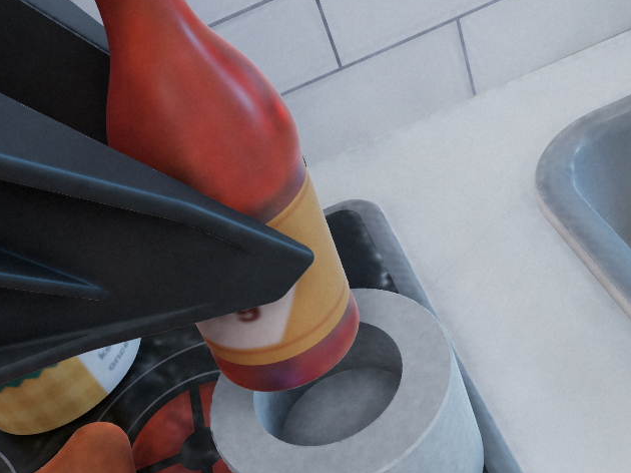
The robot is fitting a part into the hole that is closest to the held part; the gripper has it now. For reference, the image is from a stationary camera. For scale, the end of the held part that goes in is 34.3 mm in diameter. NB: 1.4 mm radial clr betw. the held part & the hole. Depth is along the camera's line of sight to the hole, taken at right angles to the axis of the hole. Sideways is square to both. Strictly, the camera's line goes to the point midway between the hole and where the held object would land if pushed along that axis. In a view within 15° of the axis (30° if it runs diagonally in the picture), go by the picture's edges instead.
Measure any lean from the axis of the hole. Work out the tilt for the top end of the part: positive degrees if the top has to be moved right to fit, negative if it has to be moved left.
-3°
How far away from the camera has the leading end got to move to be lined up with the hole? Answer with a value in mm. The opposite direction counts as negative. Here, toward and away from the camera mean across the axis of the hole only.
-4
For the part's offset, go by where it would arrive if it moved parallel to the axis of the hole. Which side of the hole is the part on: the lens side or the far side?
the far side
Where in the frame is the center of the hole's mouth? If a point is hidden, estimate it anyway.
[326, 379]
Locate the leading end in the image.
[289, 337]
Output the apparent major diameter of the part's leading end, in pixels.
147
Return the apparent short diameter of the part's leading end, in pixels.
100
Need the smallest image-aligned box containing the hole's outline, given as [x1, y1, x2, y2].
[253, 320, 402, 446]
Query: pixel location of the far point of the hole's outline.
[301, 332]
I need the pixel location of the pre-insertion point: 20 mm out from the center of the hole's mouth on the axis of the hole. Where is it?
[297, 323]
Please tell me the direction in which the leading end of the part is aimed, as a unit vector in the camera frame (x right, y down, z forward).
[0.28, 0.71, 0.64]
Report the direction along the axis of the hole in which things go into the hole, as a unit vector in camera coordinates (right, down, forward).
[0.33, 0.69, 0.64]
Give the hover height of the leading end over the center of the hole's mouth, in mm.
14
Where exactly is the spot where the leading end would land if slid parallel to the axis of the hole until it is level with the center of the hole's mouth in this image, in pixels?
[309, 374]
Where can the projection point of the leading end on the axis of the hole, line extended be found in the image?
[307, 341]
